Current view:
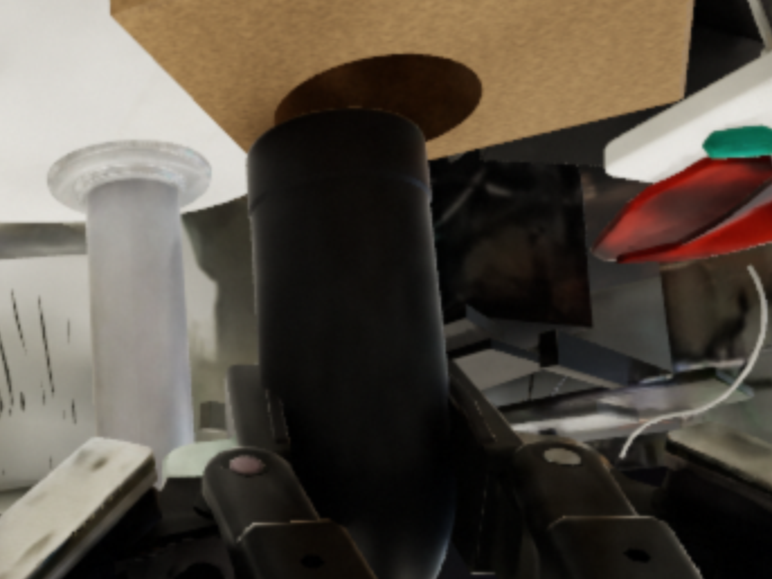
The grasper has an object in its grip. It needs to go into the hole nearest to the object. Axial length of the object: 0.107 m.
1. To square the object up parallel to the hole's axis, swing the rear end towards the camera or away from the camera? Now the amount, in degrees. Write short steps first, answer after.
If it were straight, the object would be seen about 65° from end-on
It's seen about 65° from end-on
Its rear end leans 65 - 65 = 0°
So: 0 degrees
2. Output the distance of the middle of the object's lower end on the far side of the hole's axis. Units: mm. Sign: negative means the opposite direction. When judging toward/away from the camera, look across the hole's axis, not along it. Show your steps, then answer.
Leading end at (333, 146), hole at (375, 111)
Gap along the axis ≈ 0.7 mm
Pushed straight in, it lands at (333, 142)
Its miss has a component of 24.4 px away from the camera
Scale that way ≈ 2.57 px/mm
Offset = 24.4 / 2.57 = 9.5 mm
So: 9.5
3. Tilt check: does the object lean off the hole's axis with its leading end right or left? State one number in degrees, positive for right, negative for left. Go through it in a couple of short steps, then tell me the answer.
Leading end at (333, 146)
50 mm back along its center line: (354, 420)
If it were straight, that would be at (359, 420)
The difference has a component of 5.1 px left
At about 6.02 px/mm, that's 5.1 / 6.02 = 0.8 mm
Its rear end leans asin(0.8 / 50) = 1° that way, so its leading end points right
So: 1
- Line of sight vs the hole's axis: 64 degrees
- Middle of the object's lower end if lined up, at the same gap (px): (376, 115)
